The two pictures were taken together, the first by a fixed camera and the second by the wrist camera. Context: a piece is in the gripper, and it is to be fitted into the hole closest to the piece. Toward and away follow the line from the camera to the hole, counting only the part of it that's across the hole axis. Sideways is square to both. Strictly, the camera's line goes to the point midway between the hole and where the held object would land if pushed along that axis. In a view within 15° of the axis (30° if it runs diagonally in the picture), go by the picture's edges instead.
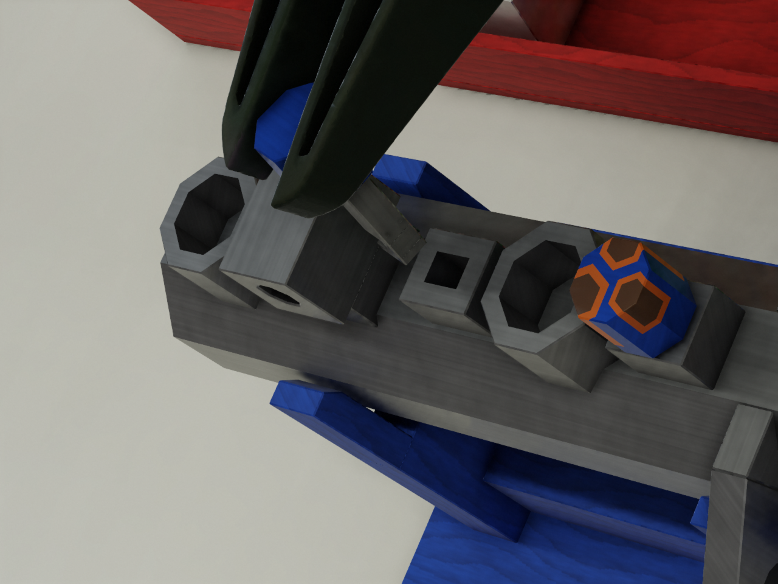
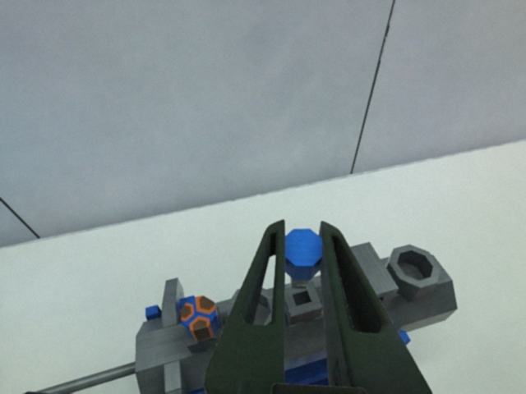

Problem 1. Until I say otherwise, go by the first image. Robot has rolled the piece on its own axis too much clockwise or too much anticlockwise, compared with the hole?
clockwise
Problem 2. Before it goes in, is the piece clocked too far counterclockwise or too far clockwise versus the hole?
clockwise
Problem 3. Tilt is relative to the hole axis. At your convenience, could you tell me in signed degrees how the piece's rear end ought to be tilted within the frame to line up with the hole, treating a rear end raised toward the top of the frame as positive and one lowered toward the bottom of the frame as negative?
-9°
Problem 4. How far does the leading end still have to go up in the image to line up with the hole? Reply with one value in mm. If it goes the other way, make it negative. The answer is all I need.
1.0
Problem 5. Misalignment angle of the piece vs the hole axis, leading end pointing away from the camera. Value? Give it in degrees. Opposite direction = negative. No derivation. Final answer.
1
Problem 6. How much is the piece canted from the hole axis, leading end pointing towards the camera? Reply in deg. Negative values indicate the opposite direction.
-1
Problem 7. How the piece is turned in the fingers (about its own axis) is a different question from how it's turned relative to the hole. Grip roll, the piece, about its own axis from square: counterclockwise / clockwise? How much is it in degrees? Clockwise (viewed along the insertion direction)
Counterclockwise, 3°
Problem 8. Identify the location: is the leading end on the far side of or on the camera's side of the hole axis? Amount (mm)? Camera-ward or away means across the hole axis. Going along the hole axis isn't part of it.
Camera's side, 2.6 mm
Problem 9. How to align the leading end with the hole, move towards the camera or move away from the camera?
Away
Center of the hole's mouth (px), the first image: (446, 270)
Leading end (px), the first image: (405, 246)
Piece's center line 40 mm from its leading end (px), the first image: (298, 127)
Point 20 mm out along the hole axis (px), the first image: (386, 226)
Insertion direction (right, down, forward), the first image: [0.59, 0.41, 0.70]
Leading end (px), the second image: (298, 282)
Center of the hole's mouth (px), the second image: (301, 298)
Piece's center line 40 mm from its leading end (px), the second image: (302, 248)
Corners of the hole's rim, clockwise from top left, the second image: (291, 294), (307, 290), (311, 301), (296, 306)
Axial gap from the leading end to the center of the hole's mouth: 15.4 mm
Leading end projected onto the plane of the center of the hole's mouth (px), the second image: (296, 296)
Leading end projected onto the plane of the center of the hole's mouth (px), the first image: (451, 279)
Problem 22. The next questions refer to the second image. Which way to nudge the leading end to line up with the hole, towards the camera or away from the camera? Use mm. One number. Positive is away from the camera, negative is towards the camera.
-0.5
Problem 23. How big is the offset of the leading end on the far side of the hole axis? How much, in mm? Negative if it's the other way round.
0.5
